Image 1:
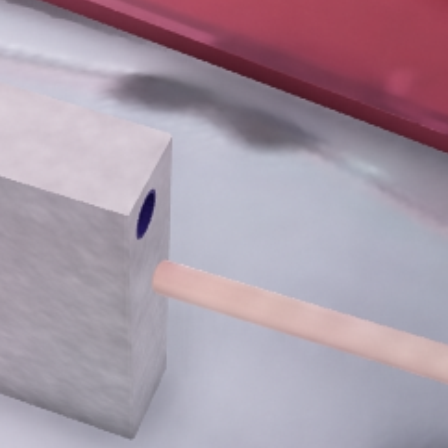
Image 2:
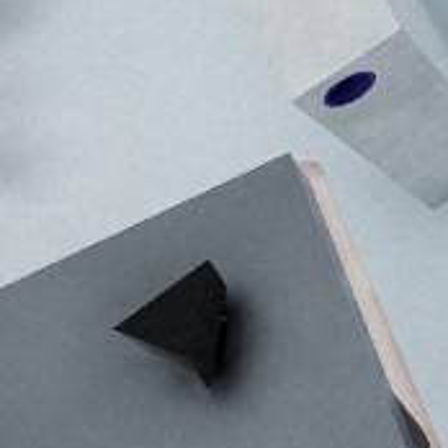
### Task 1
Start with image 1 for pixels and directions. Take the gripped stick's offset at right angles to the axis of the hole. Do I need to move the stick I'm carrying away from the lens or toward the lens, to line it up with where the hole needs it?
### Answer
I need to move it away from the lens.
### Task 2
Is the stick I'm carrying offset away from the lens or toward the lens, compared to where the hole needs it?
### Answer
It's offset toward the lens.
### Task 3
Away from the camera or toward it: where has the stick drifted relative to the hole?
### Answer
Toward it
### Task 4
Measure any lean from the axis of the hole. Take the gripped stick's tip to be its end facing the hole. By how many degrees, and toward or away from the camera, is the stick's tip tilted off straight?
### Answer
8 degrees, away from the camera.
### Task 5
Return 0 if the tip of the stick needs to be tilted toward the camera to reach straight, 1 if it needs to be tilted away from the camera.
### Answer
0
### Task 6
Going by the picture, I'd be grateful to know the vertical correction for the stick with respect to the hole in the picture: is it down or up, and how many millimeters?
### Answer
Up, 6.7 mm
